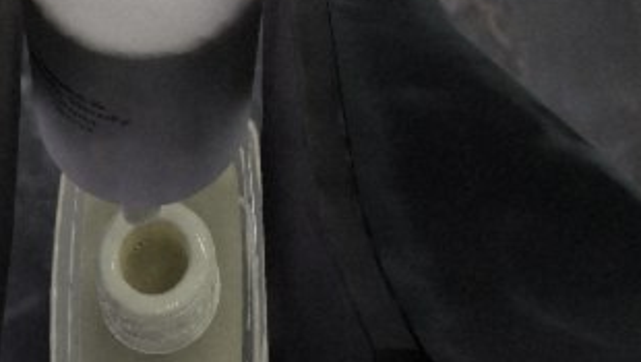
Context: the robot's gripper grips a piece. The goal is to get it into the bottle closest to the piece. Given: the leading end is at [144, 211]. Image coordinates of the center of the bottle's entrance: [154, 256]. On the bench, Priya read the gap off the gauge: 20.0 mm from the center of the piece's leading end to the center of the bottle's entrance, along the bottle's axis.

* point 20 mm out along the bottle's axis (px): [151, 201]
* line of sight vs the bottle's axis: 13°
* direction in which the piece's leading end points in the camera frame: [-0.04, 0.45, 0.89]
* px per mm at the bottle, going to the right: 10.9
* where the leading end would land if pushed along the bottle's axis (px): [148, 266]

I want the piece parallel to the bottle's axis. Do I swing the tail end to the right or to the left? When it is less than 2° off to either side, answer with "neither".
neither

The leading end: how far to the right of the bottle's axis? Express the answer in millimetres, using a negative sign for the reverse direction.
-0.5

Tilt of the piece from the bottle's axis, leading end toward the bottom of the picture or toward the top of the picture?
down

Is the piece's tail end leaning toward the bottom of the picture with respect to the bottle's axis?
no

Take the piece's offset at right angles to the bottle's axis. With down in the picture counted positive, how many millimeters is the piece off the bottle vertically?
0.9 mm
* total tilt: 2°
